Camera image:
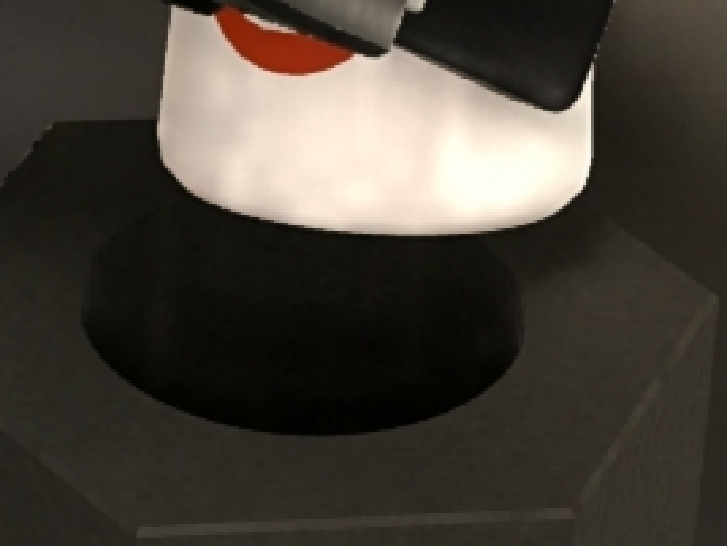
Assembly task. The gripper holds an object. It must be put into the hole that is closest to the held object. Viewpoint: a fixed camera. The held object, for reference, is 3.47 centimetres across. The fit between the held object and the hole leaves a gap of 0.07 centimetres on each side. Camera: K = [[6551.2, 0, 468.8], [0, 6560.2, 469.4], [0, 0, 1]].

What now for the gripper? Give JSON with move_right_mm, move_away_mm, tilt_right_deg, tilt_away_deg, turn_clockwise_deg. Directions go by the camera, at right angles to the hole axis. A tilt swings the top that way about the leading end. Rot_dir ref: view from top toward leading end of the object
{"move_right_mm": -5.0, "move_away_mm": -2.9, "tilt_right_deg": 0, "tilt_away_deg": -18, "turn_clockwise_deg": 0}
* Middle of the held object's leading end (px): (372, 190)
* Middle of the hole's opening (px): (303, 307)
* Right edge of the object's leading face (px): (577, 203)
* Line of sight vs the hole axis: 56 deg
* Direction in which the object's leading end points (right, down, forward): [-0.06, 0.96, 0.29]
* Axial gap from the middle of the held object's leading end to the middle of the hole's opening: 9.7 mm
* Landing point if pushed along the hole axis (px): (365, 291)
